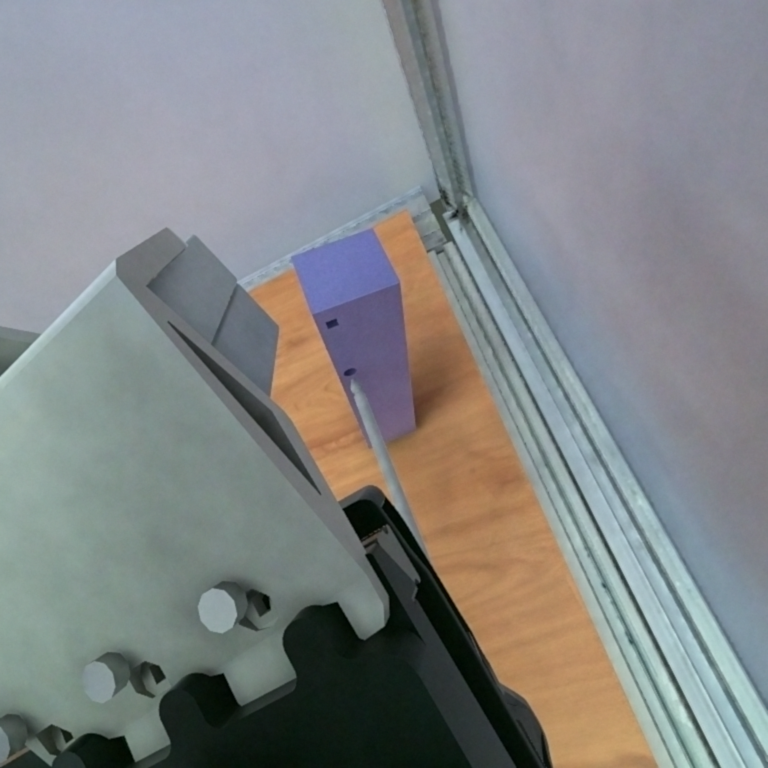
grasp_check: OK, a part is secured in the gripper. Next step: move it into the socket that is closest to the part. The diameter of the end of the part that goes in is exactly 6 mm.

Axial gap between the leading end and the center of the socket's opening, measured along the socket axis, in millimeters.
5 mm

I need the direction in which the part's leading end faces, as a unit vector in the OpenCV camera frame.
[-0.32, -0.74, 0.59]

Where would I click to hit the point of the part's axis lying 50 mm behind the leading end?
[383, 457]

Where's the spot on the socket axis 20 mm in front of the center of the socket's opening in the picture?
[362, 403]

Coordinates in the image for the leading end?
[353, 379]

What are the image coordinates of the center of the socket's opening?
[350, 372]

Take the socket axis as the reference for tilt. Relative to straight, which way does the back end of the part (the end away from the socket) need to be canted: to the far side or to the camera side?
Far side

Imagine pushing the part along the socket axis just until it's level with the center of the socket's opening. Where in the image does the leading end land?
[350, 372]
